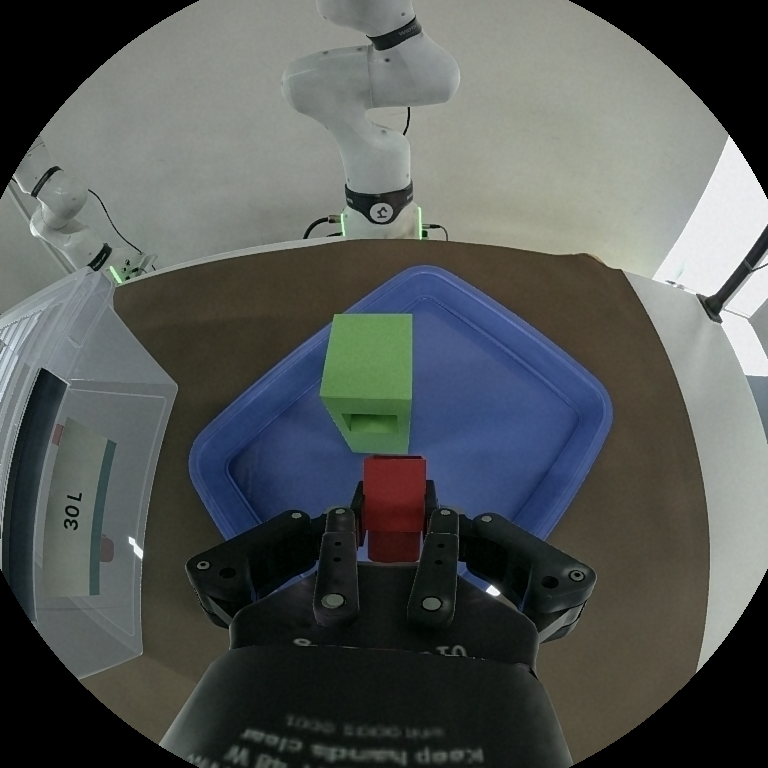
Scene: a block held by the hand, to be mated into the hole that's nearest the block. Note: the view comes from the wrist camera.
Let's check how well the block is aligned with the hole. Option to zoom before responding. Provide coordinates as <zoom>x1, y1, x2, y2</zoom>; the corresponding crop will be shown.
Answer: <zoom>220, 340, 510, 630</zoom>
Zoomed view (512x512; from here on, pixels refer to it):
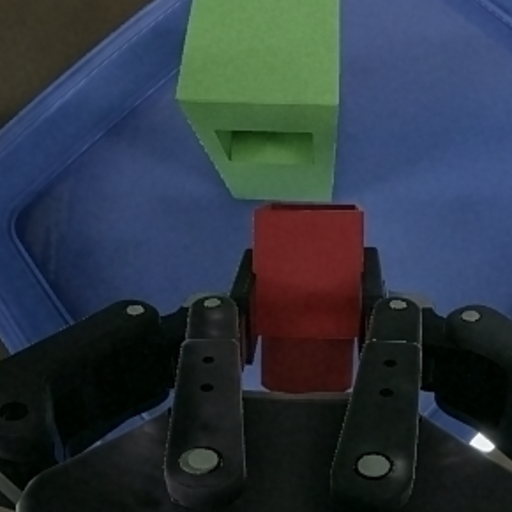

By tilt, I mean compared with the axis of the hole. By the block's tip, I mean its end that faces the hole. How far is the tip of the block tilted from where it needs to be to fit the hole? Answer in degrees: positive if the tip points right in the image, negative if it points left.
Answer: -2°

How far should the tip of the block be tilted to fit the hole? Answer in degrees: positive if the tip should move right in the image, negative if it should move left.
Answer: +2°

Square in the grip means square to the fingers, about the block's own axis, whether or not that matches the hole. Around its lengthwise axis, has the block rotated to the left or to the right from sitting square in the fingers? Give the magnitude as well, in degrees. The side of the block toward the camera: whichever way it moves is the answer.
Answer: left, 2°

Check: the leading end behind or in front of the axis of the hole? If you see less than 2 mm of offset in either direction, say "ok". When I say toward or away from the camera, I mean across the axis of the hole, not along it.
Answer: in front

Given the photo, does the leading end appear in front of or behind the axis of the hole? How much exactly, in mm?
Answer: in front, 15.8 mm

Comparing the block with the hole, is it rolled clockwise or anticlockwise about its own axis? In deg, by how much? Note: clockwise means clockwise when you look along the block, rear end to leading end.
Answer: anticlockwise, 1°

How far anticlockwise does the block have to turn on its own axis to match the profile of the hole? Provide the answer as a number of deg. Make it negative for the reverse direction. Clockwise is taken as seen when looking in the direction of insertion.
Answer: -1

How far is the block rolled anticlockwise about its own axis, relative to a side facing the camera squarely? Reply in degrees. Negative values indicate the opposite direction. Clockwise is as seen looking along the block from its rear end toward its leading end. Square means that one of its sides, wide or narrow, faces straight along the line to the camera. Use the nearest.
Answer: 3

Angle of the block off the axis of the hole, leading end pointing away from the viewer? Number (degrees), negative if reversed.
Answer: -17

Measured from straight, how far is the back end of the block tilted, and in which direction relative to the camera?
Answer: 17°, away from the camera
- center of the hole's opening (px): (267, 148)
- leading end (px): (311, 206)
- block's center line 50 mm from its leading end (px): (307, 358)
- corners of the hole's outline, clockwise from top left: (213, 129), (313, 132), (314, 164), (229, 161)
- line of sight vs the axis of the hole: 70°
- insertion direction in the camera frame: [0.05, -0.88, 0.47]
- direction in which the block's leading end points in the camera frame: [0.02, -0.98, 0.18]
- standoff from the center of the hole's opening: 24.4 mm
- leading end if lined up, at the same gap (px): (262, 215)
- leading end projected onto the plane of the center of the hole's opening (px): (314, 134)
